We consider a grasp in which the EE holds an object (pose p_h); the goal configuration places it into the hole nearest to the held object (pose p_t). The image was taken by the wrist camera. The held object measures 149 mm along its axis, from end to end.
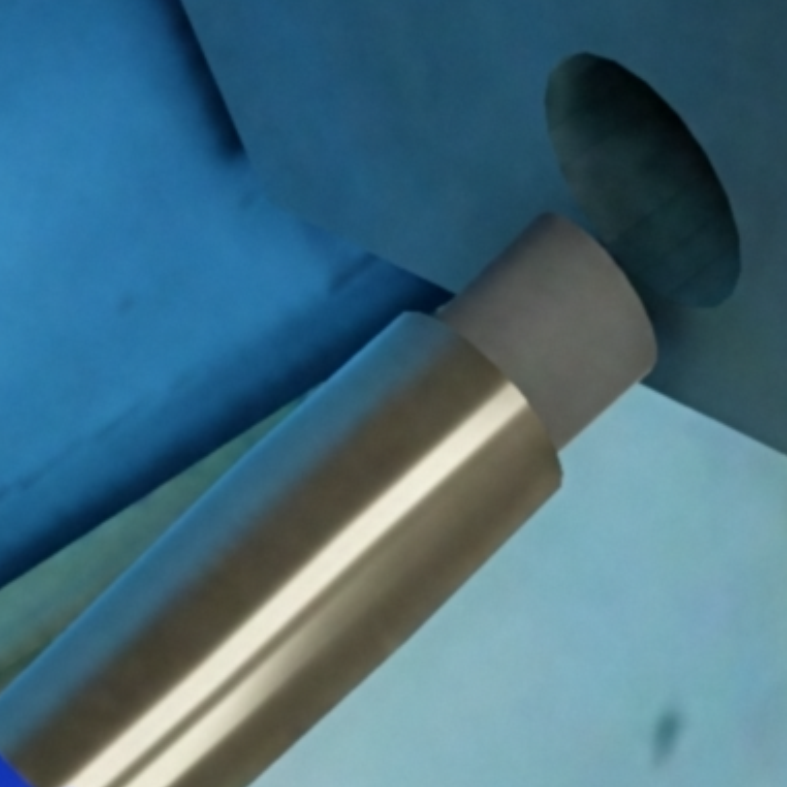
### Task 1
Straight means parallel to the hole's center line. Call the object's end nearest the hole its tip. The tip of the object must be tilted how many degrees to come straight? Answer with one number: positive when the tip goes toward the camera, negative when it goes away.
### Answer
-3°
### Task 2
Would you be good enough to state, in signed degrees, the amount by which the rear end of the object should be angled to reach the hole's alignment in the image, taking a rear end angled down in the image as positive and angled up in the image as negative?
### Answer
-6°
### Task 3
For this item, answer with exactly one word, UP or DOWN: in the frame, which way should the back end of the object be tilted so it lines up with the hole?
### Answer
UP
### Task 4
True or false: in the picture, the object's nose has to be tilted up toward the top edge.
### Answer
False
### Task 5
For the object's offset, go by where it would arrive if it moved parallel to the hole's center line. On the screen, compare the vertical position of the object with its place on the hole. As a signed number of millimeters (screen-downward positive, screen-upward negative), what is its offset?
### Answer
+2.2 mm
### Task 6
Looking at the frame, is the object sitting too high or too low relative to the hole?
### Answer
Too low
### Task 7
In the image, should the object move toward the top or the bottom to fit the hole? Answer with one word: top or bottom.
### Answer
top
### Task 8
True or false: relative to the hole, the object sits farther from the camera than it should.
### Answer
True
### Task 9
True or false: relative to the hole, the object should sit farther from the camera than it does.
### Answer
False
